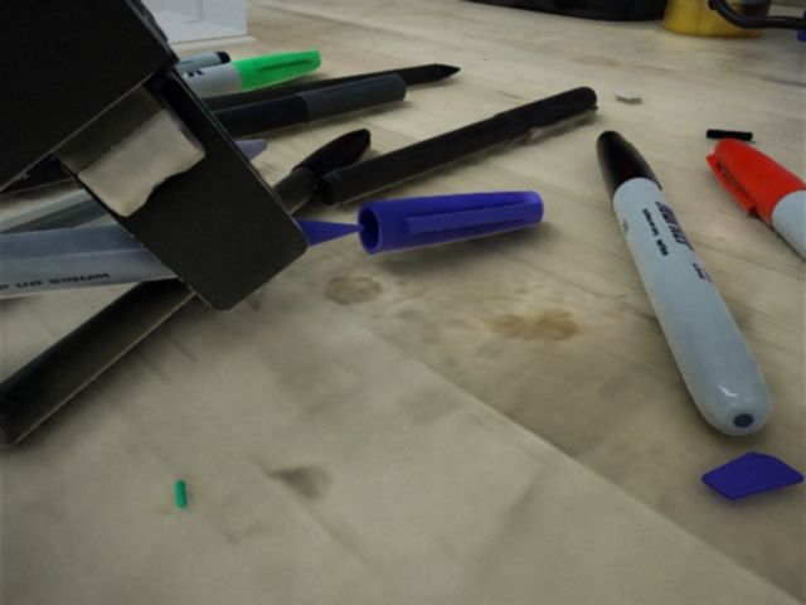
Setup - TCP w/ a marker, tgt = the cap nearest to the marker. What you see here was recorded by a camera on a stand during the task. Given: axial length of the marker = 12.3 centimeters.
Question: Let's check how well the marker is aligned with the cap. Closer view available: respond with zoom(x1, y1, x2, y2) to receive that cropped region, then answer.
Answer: zoom(280, 170, 410, 300)
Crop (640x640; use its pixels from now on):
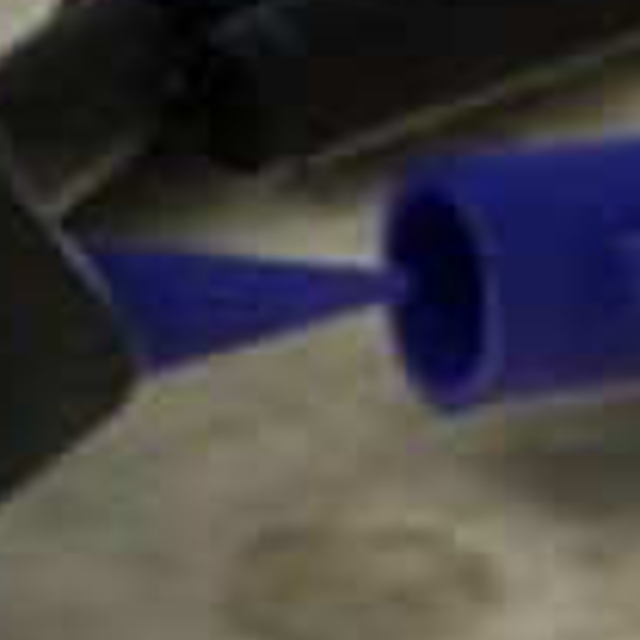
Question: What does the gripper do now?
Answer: Swing the marker's back end 7 degrees nearer to the camera, pivoting on its leading end. Shift the marker 6 mm further from the camera. Then slide it straight in.
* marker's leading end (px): (410, 283)
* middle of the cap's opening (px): (438, 289)
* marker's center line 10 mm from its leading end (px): (188, 307)
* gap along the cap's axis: 5 mm
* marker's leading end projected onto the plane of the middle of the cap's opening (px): (501, 272)
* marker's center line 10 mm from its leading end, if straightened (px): (198, 310)
